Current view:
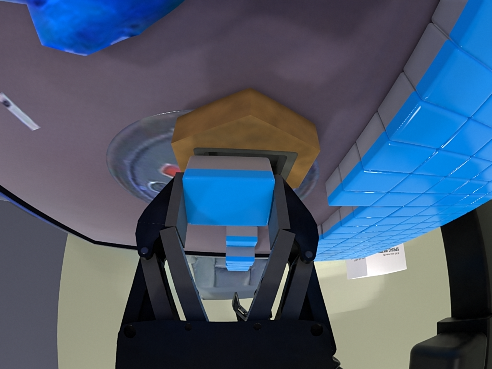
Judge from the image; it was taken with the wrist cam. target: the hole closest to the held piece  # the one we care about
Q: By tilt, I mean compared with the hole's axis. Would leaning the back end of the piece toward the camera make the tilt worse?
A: Yes
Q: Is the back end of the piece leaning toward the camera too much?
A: Yes
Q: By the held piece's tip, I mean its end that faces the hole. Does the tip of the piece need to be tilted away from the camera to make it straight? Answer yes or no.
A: no
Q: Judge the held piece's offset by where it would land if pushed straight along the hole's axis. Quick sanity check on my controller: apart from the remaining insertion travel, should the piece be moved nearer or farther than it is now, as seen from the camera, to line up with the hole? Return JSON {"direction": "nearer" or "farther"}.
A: {"direction": "farther"}
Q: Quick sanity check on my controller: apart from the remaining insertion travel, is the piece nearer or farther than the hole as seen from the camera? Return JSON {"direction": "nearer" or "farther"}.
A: {"direction": "nearer"}
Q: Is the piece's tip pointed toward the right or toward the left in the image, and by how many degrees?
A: Toward the left, 2°
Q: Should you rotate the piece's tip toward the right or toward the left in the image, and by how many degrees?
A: Toward the right, 2°
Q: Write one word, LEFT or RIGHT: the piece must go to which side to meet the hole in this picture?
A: RIGHT
